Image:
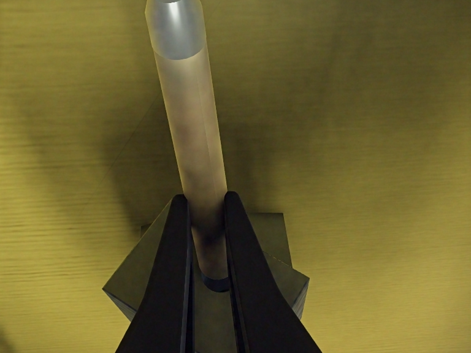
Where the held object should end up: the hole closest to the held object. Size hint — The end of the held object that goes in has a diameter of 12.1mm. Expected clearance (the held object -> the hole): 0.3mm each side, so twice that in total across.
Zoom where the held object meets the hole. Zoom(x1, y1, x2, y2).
zoom(180, 220, 290, 330)
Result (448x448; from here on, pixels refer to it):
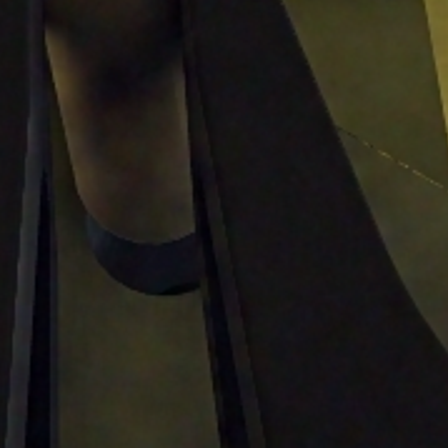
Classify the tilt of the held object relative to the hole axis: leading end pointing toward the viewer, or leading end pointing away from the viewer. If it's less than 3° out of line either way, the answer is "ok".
ok
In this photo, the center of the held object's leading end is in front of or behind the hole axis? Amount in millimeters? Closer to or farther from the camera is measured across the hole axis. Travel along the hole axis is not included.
Behind, 2.5 mm
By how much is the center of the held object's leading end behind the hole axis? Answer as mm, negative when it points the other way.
2.5
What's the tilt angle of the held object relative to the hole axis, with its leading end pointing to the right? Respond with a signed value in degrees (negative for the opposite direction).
-1
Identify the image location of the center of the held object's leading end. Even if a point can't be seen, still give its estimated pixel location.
(154, 178)
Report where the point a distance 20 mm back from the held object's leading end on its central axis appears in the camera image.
(137, 74)
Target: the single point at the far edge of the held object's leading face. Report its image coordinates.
(139, 111)
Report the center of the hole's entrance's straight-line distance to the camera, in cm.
17.5 cm
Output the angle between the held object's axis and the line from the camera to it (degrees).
22°
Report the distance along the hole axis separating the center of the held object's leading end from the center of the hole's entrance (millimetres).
2.3 mm
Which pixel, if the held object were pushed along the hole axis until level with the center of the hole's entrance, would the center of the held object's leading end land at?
(156, 188)
